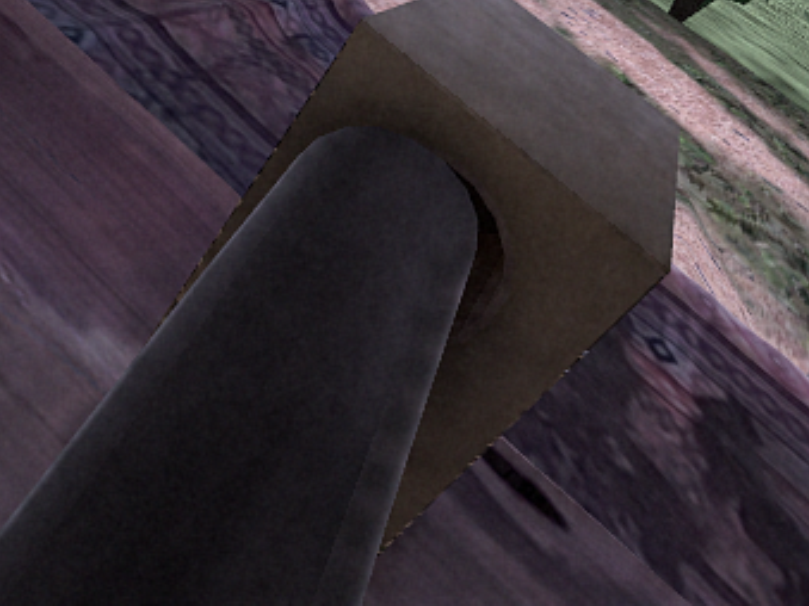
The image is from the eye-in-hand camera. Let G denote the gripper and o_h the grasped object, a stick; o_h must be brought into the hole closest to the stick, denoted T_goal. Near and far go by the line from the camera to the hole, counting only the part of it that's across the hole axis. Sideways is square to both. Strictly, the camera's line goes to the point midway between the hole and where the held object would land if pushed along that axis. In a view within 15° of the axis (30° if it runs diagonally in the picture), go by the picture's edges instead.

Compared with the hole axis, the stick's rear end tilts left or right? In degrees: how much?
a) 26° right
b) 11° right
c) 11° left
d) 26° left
b
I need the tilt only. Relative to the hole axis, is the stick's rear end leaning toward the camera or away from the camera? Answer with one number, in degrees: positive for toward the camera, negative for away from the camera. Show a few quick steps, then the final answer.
If it were straight, the stick would be seen about 33° from end-on
It's seen about 40° from end-on
Its rear end leans 40 - 33 = 7° away from the camera, so its leading end points toward the camera
Answer: -7
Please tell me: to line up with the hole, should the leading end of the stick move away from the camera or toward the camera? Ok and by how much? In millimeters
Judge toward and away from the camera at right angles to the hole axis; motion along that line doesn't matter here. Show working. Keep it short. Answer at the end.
Leading end at [379, 214], hole at [403, 243]
Gap along the axis ≈ 5.2 mm
Pushed straight in, it lands at [395, 198]
Its miss has a component of 26.5 px toward the camera
Scale that way ≈ 7.04 px/mm
Offset = 26.5 / 7.04 = 3.8 mm
Answer: 3.8 mm away
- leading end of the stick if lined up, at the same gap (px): [387, 262]
